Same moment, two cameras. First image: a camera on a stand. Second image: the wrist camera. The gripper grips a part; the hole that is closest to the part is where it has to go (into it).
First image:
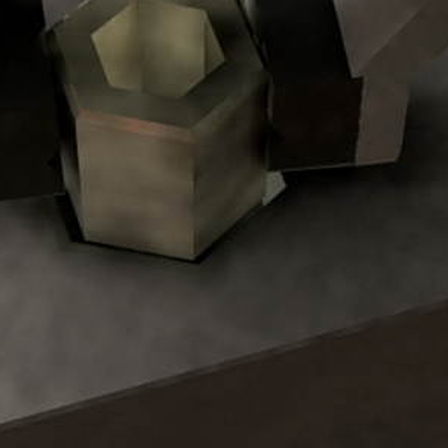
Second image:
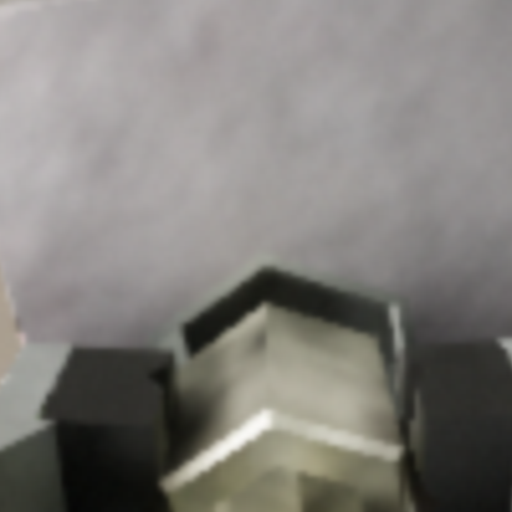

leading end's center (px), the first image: [160, 175]
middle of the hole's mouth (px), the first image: [161, 164]
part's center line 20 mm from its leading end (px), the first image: [158, 60]
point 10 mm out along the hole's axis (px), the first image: [159, 110]
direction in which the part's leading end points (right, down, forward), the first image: [-0.09, 0.54, 0.83]
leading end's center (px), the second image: [286, 401]
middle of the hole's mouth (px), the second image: [288, 383]
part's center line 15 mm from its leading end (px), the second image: [289, 482]
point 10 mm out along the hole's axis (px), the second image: [290, 435]
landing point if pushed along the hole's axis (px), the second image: [286, 398]
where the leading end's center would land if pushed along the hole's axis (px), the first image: [160, 178]
